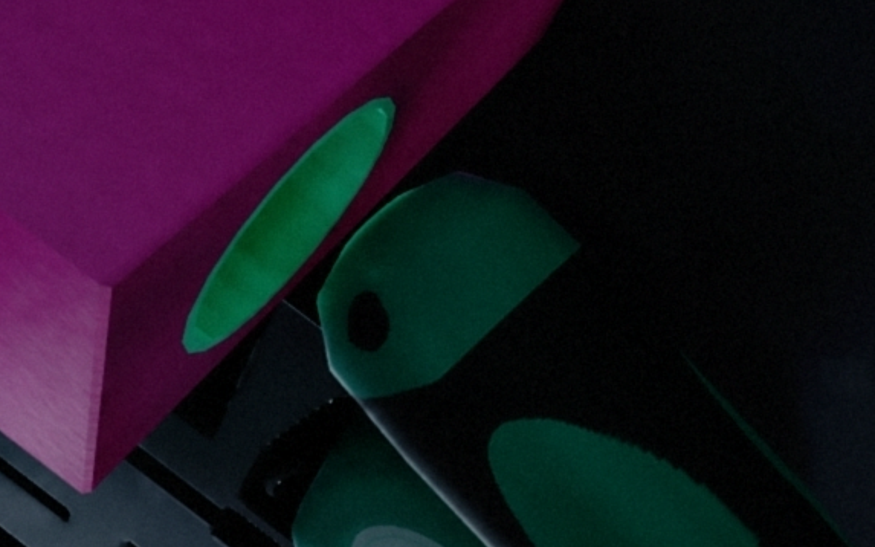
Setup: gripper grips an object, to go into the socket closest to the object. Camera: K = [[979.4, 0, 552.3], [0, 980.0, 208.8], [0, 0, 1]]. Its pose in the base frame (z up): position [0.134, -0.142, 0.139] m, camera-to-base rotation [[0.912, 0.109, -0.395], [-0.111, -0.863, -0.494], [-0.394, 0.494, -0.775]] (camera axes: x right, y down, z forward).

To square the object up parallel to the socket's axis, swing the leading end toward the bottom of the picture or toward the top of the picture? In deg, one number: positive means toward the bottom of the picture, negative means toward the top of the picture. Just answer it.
10

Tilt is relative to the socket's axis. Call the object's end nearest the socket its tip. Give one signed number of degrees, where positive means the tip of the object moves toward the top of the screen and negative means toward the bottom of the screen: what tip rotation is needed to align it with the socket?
-10

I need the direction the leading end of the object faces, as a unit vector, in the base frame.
[-0.73, 0.67, -0.13]

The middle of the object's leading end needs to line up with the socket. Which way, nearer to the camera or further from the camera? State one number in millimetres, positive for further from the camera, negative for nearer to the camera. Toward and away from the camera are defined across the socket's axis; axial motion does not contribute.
-2.2

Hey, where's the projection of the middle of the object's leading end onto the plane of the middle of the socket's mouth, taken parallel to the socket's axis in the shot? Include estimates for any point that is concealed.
(331, 188)

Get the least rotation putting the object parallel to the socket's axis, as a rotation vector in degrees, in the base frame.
[5, 6, 6]

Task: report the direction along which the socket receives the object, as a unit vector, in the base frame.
[-0.81, 0.59, 0.00]

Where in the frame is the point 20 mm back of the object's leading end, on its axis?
(508, 364)

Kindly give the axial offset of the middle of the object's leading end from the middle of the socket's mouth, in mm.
6.0

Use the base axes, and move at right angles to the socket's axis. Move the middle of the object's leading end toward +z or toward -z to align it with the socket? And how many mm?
5.2 mm +z

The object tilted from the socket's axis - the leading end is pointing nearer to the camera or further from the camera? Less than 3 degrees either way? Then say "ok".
ok

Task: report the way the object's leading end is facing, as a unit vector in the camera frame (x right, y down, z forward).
[-0.69, -0.72, 0.06]

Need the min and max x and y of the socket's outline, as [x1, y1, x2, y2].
[193, 109, 386, 340]
